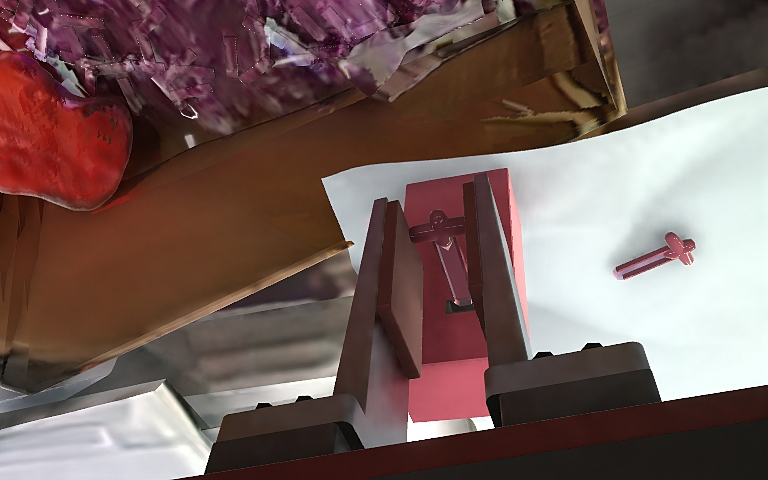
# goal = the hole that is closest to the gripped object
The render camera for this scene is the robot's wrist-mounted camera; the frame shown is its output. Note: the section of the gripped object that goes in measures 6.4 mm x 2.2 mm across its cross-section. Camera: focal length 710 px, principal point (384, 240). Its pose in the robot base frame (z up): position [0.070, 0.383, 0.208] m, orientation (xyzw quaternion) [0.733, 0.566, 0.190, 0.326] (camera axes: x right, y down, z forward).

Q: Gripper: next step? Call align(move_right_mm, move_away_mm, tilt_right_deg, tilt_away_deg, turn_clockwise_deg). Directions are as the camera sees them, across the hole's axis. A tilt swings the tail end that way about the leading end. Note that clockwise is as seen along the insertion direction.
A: align(-0.7, 1.8, 0, -9, 1)
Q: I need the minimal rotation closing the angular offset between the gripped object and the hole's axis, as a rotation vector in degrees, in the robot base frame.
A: [0, 9, -2]
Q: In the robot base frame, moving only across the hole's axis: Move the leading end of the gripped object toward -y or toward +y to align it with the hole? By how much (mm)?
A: 1.1 mm -y
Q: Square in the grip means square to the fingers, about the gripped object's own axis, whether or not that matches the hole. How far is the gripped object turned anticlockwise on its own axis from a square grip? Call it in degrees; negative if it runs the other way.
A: -2
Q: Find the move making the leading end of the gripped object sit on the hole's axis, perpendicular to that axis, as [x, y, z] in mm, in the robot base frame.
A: [0.0, -1.1, -1.6]
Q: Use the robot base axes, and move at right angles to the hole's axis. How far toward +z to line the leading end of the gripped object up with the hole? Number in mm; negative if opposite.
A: -1.6
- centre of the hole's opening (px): (463, 304)
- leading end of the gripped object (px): (465, 303)
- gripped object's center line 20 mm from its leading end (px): (446, 246)
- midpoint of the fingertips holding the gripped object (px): (442, 226)
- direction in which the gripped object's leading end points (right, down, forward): [0.31, 0.80, 0.52]
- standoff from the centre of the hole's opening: 2.5 mm
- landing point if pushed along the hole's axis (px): (467, 308)
